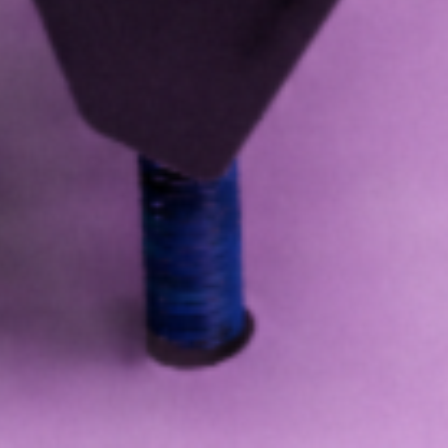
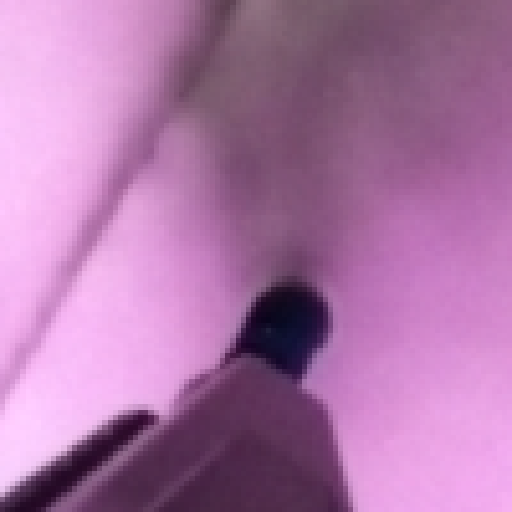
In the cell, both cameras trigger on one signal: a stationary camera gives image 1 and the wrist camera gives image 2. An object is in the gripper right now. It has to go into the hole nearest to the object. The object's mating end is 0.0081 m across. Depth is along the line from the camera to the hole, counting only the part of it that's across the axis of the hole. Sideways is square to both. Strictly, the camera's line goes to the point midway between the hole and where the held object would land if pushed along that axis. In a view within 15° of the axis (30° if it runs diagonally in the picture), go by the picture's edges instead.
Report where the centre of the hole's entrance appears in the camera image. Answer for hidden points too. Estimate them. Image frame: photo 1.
(199, 332)
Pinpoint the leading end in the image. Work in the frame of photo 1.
(195, 323)
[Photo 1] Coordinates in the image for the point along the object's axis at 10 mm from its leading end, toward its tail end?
(190, 219)
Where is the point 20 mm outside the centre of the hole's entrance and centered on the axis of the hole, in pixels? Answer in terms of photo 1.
(154, 139)
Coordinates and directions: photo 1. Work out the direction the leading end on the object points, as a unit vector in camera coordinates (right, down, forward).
[0.00, 0.87, 0.49]
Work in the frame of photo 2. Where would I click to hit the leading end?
(288, 318)
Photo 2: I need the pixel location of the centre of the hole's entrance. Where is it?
(292, 316)
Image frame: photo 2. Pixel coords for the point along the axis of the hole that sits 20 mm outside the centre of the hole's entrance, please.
(212, 402)
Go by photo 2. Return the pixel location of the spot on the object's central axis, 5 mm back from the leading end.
(277, 342)
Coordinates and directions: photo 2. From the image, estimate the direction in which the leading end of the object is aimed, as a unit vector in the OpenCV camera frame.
[0.29, -0.49, 0.83]
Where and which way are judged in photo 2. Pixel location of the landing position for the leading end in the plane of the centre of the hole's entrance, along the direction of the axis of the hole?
(292, 314)
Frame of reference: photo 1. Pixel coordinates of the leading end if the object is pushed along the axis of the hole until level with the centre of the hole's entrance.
(197, 331)
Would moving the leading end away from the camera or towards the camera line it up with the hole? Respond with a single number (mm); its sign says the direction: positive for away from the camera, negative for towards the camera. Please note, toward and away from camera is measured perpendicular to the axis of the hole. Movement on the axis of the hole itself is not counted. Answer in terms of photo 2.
0
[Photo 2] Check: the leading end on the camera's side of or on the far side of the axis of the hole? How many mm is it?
0 mm
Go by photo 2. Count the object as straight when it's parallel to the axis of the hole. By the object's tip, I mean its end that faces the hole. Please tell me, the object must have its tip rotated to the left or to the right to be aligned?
To the right.
